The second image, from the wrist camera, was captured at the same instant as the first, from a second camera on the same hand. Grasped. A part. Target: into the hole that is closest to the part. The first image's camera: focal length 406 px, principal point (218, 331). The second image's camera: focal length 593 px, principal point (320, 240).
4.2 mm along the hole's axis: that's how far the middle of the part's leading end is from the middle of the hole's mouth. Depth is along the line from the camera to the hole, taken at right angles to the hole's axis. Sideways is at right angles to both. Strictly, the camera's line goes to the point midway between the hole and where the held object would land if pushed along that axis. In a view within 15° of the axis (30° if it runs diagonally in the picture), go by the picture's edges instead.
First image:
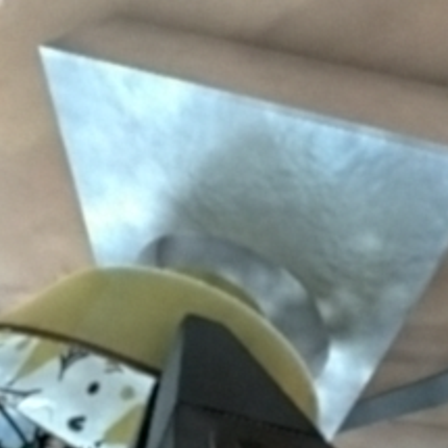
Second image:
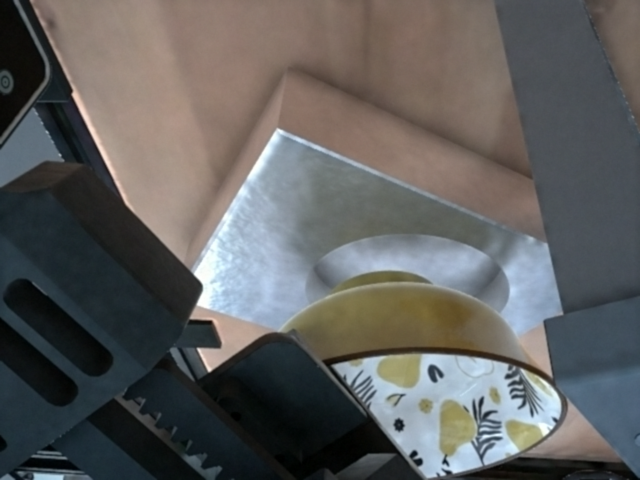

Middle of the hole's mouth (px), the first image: (223, 324)
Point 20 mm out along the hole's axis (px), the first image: (200, 360)
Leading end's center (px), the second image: (381, 304)
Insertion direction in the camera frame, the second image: [0.08, -0.79, 0.61]
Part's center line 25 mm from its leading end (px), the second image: (388, 356)
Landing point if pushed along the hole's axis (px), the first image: (212, 305)
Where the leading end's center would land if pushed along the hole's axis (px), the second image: (381, 295)
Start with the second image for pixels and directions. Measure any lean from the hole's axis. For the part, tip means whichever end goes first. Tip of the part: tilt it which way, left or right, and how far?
7.0° to the right
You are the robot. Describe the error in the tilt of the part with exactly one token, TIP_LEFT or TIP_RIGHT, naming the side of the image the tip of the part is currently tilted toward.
TIP_LEFT
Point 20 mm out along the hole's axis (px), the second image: (405, 337)
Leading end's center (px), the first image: (207, 313)
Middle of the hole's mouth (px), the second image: (405, 296)
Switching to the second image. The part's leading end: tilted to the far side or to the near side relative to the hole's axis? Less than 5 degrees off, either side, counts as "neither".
neither
